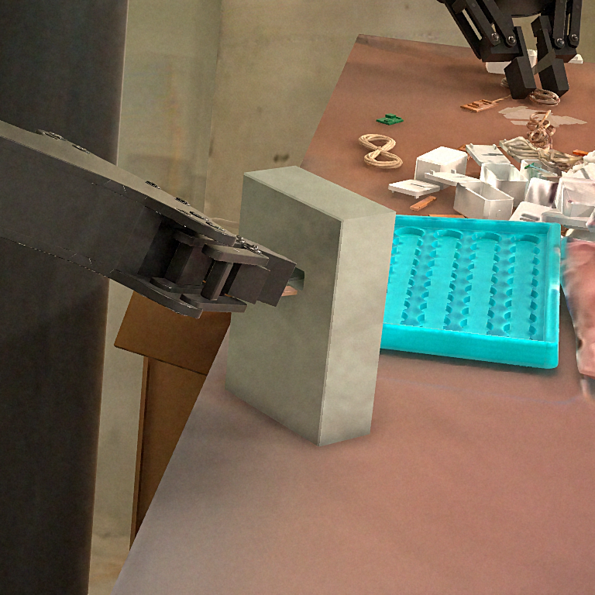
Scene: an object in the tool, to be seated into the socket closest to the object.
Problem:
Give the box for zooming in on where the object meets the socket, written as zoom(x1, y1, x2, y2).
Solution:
zoom(250, 270, 350, 370)
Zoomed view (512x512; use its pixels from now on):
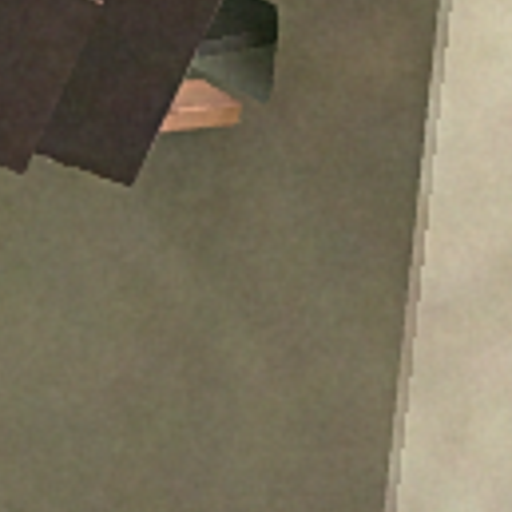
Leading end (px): (221, 101)
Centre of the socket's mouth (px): (229, 33)
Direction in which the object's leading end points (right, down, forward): [0.77, -0.09, 0.63]
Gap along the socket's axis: 1 mm
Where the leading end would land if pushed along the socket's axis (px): (238, 98)
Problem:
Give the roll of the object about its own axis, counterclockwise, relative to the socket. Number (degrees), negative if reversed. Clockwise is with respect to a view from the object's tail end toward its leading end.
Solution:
-2
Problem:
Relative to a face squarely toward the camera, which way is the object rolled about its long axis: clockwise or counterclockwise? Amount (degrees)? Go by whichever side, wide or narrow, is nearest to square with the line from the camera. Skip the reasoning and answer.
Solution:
25° clockwise
